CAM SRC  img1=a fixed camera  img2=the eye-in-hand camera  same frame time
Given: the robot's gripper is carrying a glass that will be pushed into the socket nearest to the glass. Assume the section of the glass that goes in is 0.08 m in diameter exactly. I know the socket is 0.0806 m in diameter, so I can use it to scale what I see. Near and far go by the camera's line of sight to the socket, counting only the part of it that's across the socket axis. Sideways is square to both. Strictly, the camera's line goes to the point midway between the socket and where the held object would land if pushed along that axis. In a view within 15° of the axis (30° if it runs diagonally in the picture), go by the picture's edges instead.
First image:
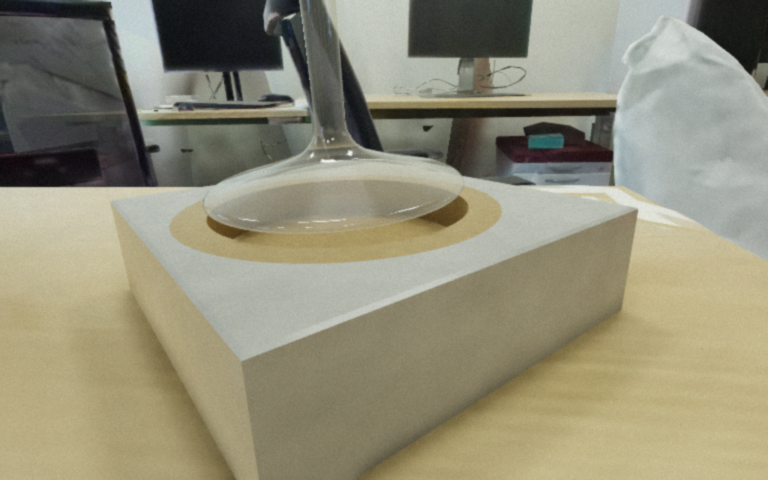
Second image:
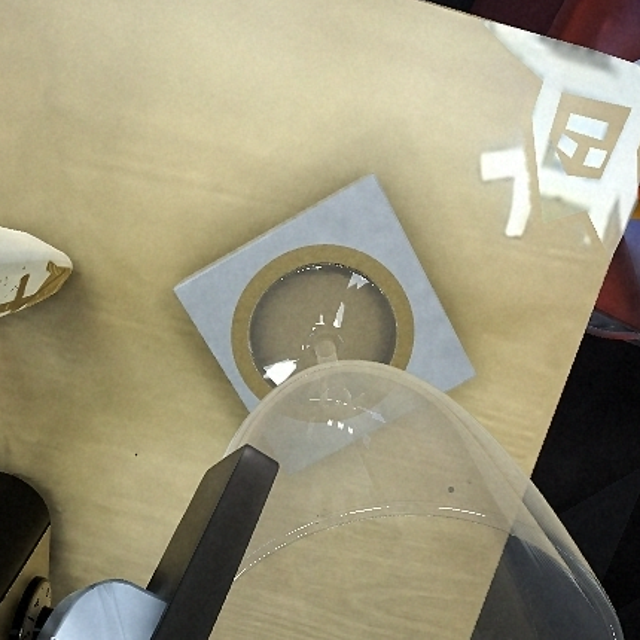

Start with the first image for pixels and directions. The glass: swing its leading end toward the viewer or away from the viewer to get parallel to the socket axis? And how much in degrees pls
3.4° toward
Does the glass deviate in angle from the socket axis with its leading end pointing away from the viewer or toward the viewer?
Away
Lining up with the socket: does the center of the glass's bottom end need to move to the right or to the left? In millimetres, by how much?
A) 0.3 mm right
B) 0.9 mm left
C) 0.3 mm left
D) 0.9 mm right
D
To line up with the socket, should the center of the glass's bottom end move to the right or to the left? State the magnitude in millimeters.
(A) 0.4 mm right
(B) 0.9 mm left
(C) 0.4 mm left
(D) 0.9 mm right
D
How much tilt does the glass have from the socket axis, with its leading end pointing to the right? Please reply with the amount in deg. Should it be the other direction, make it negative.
2.2
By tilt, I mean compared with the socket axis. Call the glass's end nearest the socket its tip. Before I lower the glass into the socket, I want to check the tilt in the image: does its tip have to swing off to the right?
No
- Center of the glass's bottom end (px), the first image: (336, 187)
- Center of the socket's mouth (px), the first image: (340, 204)
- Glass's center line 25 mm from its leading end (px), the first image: (328, 106)
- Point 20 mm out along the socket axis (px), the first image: (336, 141)
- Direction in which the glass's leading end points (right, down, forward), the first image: [0.06, 0.92, 0.39]
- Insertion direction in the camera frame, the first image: [0.02, 0.95, 0.33]
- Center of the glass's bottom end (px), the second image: (322, 337)
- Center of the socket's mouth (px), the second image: (323, 336)
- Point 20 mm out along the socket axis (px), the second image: (327, 346)
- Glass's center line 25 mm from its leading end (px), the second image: (326, 352)
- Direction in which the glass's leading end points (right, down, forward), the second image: [0.00, -0.27, 0.96]
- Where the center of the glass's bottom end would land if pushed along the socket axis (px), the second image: (321, 334)
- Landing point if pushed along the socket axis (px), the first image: (337, 204)
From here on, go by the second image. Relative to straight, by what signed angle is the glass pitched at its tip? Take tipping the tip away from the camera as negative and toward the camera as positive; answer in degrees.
+2.1°
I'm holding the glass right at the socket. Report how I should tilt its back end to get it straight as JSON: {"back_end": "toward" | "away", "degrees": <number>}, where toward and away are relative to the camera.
{"back_end": "toward", "degrees": 2.1}
